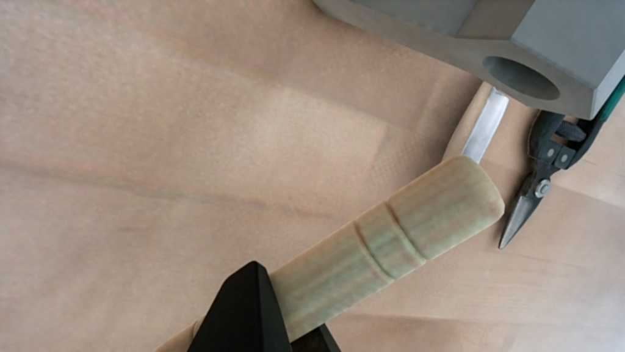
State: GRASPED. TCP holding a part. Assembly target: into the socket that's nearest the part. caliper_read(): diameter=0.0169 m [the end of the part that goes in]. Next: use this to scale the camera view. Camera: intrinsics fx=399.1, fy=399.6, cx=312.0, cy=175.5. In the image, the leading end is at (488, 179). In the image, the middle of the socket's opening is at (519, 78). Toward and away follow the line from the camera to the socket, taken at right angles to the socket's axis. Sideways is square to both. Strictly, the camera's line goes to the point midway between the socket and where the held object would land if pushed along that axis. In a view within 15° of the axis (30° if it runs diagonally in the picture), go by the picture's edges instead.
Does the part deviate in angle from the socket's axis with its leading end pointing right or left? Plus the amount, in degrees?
24° right
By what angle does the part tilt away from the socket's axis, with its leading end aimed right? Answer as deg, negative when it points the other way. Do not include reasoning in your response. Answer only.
24
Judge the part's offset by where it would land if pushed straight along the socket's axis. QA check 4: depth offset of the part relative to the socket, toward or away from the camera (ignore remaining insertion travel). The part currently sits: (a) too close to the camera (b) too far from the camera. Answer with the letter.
a
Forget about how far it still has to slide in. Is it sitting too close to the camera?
Yes
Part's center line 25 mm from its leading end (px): (391, 238)
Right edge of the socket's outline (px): (559, 97)
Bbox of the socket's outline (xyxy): [482, 56, 560, 100]
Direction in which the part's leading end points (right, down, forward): [0.80, -0.56, -0.23]
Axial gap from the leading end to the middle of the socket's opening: 23.2 mm
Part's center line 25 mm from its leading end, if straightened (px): (423, 272)
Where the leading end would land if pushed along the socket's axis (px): (552, 85)
